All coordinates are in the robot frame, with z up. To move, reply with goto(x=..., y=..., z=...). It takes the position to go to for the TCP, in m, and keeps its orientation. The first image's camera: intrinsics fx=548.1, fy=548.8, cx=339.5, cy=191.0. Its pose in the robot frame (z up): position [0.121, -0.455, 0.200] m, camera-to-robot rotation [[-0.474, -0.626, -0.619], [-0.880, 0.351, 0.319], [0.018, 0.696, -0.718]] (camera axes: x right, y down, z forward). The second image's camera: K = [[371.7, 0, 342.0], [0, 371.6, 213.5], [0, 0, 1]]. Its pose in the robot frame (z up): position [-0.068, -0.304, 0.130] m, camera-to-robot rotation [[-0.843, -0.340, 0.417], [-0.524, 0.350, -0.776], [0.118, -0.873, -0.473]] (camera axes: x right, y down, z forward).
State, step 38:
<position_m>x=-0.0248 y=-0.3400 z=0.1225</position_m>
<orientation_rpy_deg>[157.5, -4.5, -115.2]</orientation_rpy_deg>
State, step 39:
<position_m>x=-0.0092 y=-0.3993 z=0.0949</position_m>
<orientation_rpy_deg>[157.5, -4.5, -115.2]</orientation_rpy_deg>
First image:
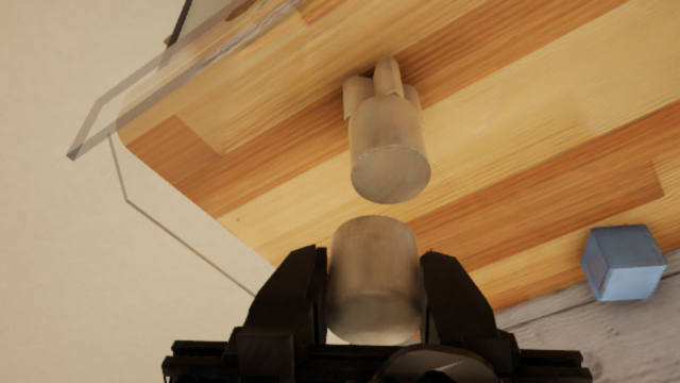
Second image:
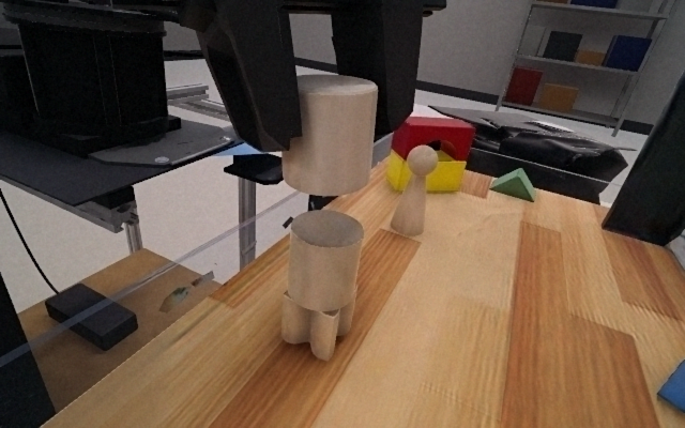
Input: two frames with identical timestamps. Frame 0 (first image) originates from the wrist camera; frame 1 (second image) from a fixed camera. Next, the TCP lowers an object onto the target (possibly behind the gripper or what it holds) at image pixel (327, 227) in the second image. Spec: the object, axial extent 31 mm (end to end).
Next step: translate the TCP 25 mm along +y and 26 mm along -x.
goto(x=-0.0352, y=-0.3743, z=0.0949)
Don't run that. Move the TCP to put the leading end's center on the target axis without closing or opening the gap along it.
goto(x=-0.0061, y=-0.4091, z=0.0949)
